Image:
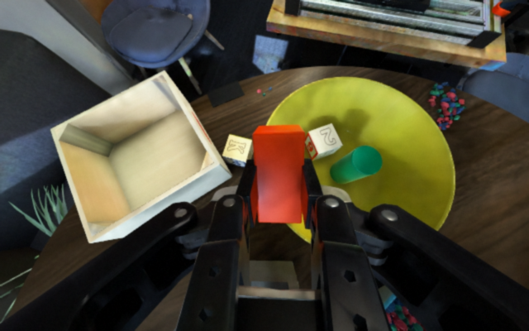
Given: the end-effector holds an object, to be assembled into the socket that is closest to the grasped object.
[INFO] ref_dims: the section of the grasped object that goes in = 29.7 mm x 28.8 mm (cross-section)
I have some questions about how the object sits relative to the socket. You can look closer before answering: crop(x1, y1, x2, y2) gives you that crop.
crop(130, 41, 420, 331)
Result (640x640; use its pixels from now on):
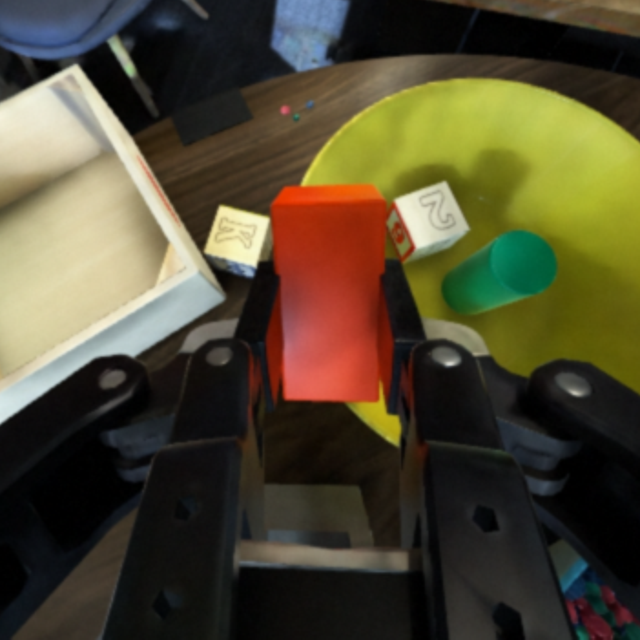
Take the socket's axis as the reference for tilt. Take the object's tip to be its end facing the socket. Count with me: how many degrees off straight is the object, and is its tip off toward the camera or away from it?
23 degrees, away from the camera.
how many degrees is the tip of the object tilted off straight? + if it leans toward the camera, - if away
-23°
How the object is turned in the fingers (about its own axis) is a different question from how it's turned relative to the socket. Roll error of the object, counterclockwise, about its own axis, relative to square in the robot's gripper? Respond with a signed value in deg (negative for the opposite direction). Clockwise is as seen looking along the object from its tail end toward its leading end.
-1
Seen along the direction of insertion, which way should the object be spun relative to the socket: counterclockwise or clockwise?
It should be spun counterclockwise.
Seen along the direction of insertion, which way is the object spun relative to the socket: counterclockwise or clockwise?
It's spun clockwise.
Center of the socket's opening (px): x=307, y=559
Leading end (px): x=330, y=373
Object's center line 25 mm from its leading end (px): x=329, y=305
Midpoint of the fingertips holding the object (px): x=327, y=289
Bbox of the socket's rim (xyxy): [254, 529, 360, 598]
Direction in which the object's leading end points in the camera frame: [0.04, 0.93, 0.35]
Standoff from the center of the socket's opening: 60.1 mm
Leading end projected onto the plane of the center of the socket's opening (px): x=330, y=560
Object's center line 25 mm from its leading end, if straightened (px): x=330, y=298
